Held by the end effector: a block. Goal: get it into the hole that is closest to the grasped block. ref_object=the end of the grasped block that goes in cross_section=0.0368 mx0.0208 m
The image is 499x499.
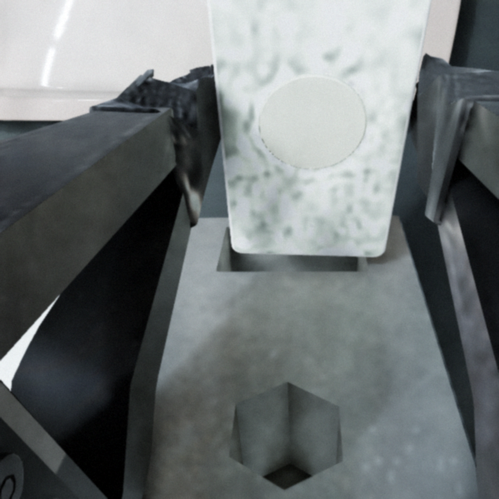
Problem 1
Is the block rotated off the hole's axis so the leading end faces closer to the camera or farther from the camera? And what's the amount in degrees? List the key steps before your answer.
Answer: If it were straight, the block would be seen about 58° from end-on
It's seen about 47° from end-on
Its rear end leans 58 - 47 = 11° closer to the camera, so its leading end points farther from the camera
Answer: farther, 11°

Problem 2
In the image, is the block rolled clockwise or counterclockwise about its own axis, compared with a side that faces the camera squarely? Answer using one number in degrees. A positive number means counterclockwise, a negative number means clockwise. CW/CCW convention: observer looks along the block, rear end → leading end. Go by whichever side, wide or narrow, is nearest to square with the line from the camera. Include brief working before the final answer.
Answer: Across its leading end, its midline runs from (238, 225) to (379, 228)
Square to the camera, that would run from (238, 226) to (379, 228)
So it's rolled about 0°
Answer: 0

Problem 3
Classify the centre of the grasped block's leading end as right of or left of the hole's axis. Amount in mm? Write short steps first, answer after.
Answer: Leading end at (307, 227), hole at (291, 247)
Gap along the axis ≈ 5.7 mm
Pushed straight in, it lands at (307, 245)
Its miss has a component of 16.1 px right
Scale that way ≈ 3.82 px/mm
Offset = 16.1 / 3.82 = 4.2 mm
Answer: right, 4.2 mm

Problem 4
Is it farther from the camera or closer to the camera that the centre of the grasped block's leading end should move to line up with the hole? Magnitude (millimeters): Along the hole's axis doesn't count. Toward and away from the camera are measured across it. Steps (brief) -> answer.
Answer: Leading end at (307, 227), hole at (291, 247)
Gap along the axis ≈ 5.7 mm
Pushed straight in, it lands at (307, 245)
Its miss has a component of 1.3 px farther from the camera
Scale that way ≈ 2.12 px/mm
Offset = 1.3 / 2.12 = 0.6 mm
Answer: closer, 0.6 mm

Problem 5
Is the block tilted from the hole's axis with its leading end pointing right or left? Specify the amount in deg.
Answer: left, 1°

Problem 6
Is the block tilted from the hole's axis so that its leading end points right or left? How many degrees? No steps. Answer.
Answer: left, 1°

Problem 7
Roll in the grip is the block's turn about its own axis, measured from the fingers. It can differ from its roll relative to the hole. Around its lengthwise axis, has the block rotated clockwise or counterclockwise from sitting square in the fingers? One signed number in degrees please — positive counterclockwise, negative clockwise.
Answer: -1

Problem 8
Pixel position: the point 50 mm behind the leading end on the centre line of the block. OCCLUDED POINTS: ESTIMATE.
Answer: (312, 30)

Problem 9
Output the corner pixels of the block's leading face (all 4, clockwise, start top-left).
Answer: (242, 200), (376, 202), (383, 258), (233, 254)

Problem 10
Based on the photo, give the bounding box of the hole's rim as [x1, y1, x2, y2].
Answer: [215, 225, 368, 271]
